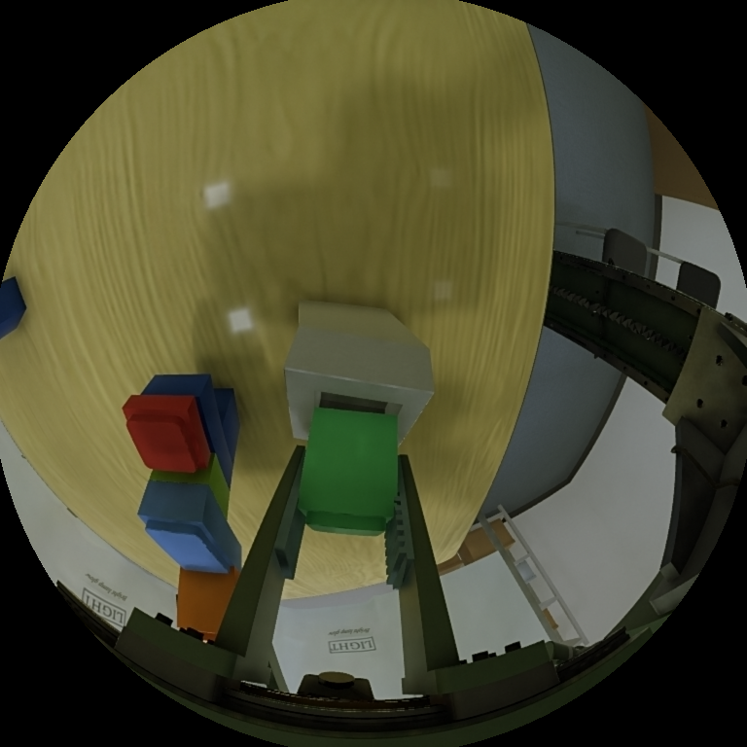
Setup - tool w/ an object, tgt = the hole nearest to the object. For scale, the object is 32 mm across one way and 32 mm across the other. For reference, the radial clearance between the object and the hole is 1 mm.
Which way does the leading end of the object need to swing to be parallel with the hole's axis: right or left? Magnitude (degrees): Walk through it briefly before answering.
Leading end at (354, 430)
30 mm back along its center line: (348, 498)
If it were straight, that would be at (347, 498)
The difference has a component of 1.0 px right
At about 2.64 px/mm, that's 1.0 / 2.64 = 0.4 mm
Its tail end leans asin(0.4 / 30) = 1° that way, so its leading end points left
Answer: right, 1 degree
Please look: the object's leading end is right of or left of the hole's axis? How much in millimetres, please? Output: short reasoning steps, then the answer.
Leading end at (354, 430), hole at (353, 419)
Gap along the axis ≈ 3.3 mm
Pushed straight in, it lands at (354, 423)
Its miss has a component of 2.0 px right
Scale that way ≈ 2.32 px/mm
Offset = 2.0 / 2.32 = 0.9 mm
Answer: right, 0.9 mm
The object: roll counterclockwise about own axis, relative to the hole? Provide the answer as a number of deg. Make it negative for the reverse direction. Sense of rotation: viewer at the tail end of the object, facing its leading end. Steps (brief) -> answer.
Across its leading end, its midline runs from (317, 426) to (391, 433)
Matched to the hole, that would run from (317, 424) to (390, 434)
So it's rolled about 5° counterclockwise
Answer: +5
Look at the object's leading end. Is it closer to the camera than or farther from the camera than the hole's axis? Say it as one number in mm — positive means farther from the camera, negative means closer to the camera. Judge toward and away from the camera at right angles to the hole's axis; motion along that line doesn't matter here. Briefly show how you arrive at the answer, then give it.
Leading end at (354, 430), hole at (353, 419)
Gap along the axis ≈ 3.3 mm
Pushed straight in, it lands at (354, 423)
Its miss has a component of 3.5 px farther from the camera
Scale that way ≈ 1.12 px/mm
Offset = 3.5 / 1.12 = 3.1 mm
Answer: +3.1
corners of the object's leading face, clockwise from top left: (314, 406), (397, 414), (385, 447), (320, 441)
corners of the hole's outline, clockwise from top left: (314, 390), (403, 404), (383, 441), (313, 430)
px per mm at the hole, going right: 2.3
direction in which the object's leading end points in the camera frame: [0.05, -0.77, 0.64]
